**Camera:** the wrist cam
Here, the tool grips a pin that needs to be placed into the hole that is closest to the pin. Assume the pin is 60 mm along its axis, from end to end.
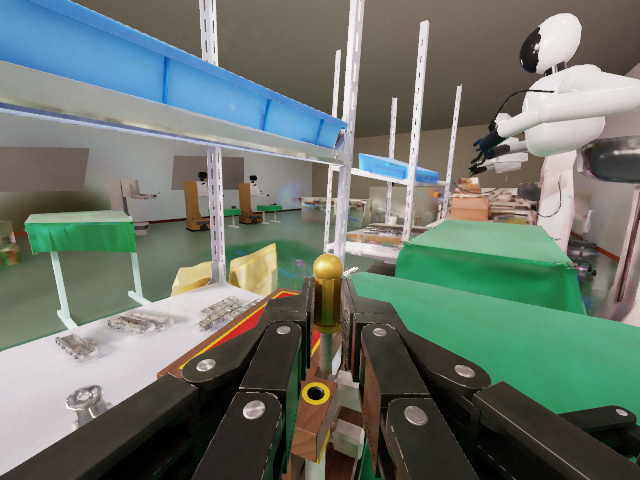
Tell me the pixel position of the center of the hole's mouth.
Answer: (315, 392)
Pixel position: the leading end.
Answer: (325, 371)
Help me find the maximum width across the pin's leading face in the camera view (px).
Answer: 10 px
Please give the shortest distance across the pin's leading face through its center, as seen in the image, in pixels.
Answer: 7 px
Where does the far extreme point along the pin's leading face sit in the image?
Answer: (325, 367)
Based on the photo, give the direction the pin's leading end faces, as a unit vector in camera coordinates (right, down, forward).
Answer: [-0.02, 0.98, 0.17]
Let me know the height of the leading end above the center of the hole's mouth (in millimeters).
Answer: 4.6 mm
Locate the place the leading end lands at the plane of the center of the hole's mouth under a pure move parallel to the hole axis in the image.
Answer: (325, 379)
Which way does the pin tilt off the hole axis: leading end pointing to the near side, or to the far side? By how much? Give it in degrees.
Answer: Near side, 2 degrees
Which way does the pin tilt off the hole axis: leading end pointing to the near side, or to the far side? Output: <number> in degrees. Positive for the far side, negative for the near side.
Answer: -2
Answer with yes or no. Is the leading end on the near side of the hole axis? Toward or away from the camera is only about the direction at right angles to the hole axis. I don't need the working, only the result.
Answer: No
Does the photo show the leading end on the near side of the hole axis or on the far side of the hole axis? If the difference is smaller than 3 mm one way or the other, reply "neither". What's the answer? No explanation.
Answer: Far side
